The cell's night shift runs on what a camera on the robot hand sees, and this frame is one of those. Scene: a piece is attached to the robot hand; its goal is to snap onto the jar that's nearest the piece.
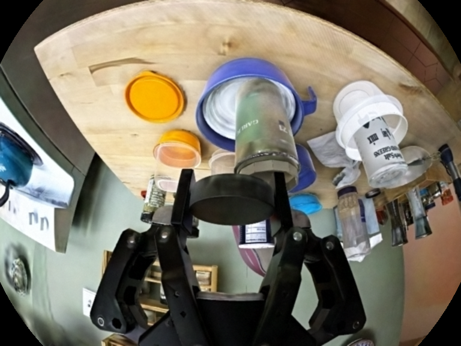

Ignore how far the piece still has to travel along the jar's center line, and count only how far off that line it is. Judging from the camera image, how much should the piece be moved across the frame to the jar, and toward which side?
24 mm toward the right
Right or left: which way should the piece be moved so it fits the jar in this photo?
right
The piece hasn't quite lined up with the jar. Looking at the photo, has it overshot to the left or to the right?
It has overshot to the left.
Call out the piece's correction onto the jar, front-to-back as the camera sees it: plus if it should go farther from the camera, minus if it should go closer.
+15 mm
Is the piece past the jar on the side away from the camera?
No
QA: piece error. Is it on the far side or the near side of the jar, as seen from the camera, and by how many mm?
Near side, 15 mm
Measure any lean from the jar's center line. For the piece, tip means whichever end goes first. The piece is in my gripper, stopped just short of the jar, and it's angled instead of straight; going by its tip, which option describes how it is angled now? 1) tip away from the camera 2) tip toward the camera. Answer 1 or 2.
1
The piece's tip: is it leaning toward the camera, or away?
away
